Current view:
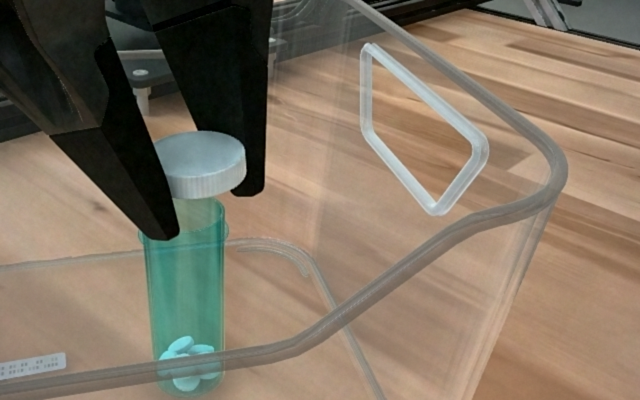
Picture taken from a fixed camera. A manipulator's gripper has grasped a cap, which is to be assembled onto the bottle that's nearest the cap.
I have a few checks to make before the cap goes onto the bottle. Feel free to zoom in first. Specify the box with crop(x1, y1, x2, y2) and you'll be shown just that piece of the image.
crop(120, 120, 300, 300)
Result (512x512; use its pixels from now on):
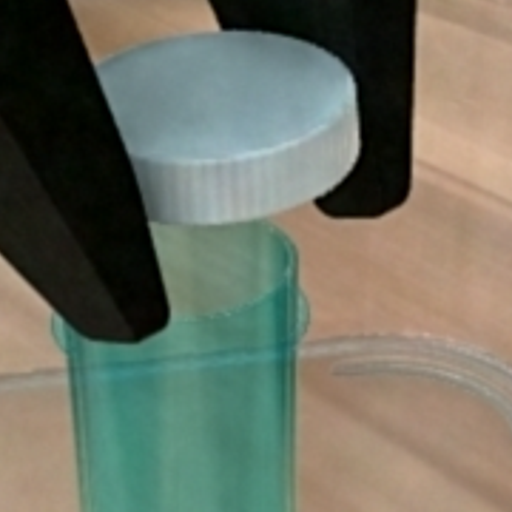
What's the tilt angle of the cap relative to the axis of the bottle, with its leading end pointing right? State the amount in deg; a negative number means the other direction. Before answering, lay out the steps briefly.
Leading end at x=216, y=154
10 mm back along its center line: x=206, y=56
If it were straight, that would be at x=213, y=55
The difference has a component of 7.0 px left
At about 11.33 px/mm, that's 7.0 / 11.33 = 0.6 mm
Its upper end leans asin(0.6 / 10) = 3° that way, so its leading end points right
Final answer: 3
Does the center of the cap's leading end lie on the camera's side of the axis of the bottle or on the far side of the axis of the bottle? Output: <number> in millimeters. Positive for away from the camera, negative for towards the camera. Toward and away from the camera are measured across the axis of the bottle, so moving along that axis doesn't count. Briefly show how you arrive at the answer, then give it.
Leading end at x=216, y=154, bottle at x=179, y=258
Gap along the axis ≈ 12.9 mm
Pushed straight on, it lands at x=219, y=274
Its miss has a component of 17.4 px towards the camera
Scale that way ≈ 5.32 px/mm
Offset = 17.4 / 5.32 = 3.3 mm
Final answer: -3.3
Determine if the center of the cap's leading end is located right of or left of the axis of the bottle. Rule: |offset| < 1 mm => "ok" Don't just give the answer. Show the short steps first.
Leading end at x=216, y=154, bottle at x=179, y=258
Gap along the axis ≈ 12.9 mm
Pushed straight on, it lands at x=219, y=274
Its miss has a component of 39.3 px right
Scale that way ≈ 10.59 px/mm
Offset = 39.3 / 10.59 = 3.7 mm
Final answer: Right
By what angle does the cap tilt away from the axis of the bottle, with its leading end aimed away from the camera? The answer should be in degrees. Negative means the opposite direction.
1
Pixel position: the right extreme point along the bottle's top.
x=299, y=253
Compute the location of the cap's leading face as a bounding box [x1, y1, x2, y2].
[70, 89, 358, 227]
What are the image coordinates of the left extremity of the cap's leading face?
x=70, y=166
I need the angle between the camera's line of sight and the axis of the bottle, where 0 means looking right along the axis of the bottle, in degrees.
59
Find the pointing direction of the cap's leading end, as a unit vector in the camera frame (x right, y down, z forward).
[-0.01, 0.86, 0.52]
